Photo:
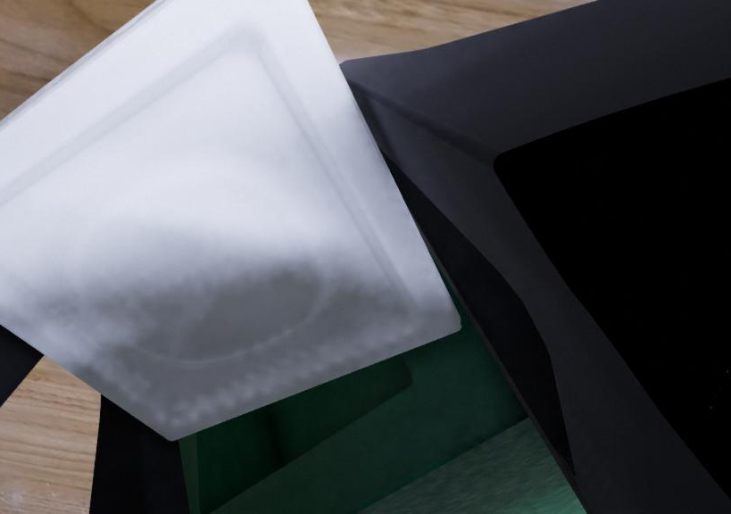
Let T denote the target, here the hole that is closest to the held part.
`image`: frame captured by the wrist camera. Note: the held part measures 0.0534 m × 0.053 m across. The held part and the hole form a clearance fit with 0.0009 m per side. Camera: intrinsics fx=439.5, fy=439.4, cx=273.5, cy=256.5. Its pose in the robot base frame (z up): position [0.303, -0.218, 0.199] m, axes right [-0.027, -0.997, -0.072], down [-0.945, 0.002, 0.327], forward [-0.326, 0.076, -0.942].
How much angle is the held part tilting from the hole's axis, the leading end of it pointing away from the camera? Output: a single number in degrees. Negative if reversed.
+2
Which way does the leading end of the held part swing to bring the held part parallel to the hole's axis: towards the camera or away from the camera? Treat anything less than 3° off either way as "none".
none
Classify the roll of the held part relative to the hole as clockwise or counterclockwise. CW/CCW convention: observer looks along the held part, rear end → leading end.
Clockwise
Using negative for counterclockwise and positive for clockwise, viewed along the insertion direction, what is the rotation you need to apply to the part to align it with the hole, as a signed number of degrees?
-7°
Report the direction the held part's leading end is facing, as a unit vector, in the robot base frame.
[-0.82, -0.47, -0.32]
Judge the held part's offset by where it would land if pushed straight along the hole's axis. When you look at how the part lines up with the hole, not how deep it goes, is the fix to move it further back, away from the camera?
Yes
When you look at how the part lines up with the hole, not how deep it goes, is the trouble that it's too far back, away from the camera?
No
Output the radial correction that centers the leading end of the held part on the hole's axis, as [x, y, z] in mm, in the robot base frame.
[-10.6, 14.3, -3.6]
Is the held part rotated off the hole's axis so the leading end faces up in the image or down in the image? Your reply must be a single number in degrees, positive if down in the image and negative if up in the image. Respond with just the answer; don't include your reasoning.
+11
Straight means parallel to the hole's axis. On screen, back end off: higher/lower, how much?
Higher, 11°
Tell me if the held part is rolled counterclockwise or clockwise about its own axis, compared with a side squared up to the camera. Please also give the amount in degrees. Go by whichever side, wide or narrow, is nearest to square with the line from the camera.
21° clockwise
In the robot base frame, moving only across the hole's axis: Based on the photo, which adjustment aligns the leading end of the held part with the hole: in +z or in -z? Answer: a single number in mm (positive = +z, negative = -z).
-3.6
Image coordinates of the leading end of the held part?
(291, 283)
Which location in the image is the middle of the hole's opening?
(272, 349)
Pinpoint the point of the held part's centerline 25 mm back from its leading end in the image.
(220, 193)
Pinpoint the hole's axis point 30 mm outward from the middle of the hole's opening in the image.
(177, 288)
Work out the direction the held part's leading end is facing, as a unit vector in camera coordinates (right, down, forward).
[0.51, 0.67, 0.54]
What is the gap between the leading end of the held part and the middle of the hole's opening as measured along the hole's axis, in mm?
15.1
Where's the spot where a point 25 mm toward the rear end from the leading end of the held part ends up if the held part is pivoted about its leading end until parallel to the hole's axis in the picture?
(201, 212)
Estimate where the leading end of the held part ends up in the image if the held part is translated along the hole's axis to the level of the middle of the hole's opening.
(334, 317)
